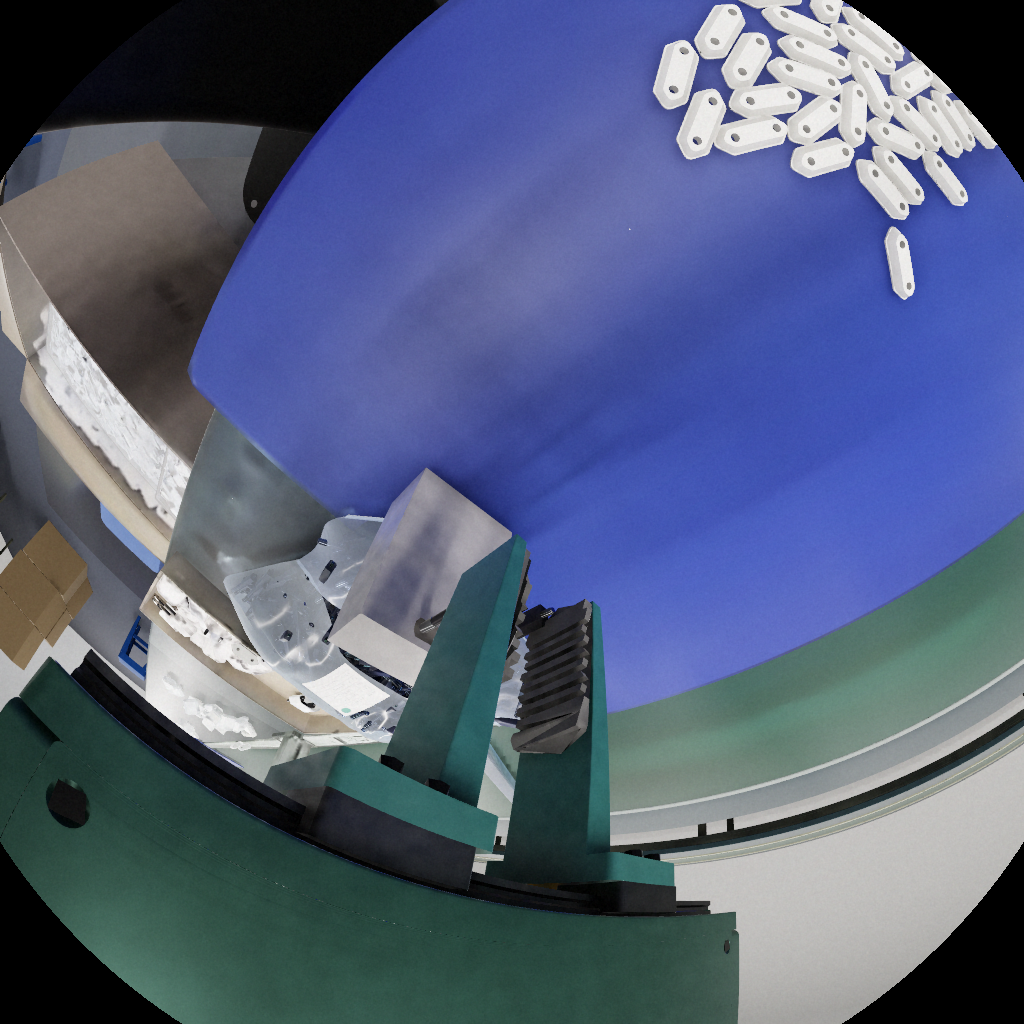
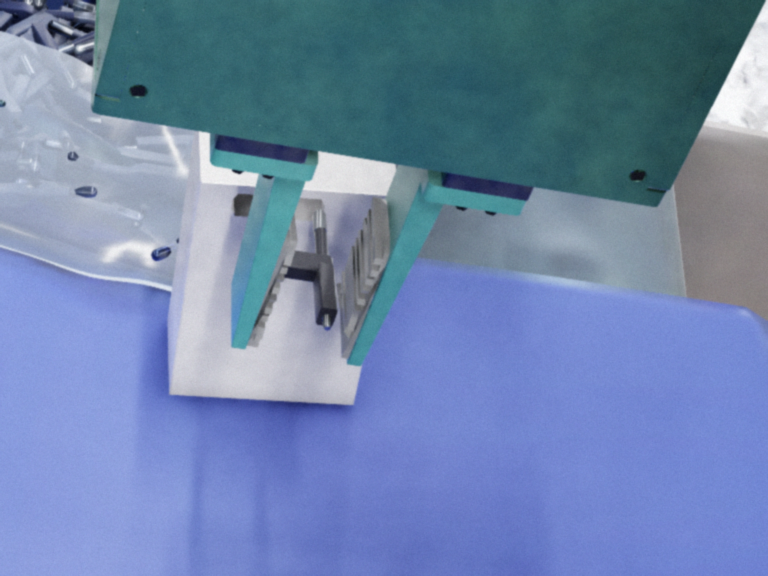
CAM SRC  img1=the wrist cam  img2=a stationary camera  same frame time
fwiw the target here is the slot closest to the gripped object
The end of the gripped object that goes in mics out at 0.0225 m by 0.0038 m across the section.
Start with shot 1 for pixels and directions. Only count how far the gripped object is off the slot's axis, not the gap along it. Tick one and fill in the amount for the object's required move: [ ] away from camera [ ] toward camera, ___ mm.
Away from camera, 4 mm
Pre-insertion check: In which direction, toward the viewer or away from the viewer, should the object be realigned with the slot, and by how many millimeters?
Away from the viewer, 4 mm
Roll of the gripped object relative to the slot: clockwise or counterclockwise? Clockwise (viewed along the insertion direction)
clockwise
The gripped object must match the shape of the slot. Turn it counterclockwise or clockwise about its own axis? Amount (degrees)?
counterclockwise, 6 deg
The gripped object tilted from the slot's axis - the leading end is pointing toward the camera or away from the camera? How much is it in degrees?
toward, 1 deg
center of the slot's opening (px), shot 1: [443, 641]
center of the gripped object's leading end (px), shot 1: [440, 642]
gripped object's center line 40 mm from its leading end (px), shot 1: [512, 604]
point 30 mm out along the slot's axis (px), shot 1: [492, 615]
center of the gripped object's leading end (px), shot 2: [288, 207]
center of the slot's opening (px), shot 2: [277, 207]
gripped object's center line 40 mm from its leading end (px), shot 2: [294, 300]
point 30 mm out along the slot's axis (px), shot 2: [282, 276]
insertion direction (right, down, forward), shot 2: [-0.08, -0.69, 0.72]
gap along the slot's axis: 3 mm
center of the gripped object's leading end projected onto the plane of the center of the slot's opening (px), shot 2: [287, 200]
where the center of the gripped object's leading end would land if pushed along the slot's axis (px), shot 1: [436, 644]
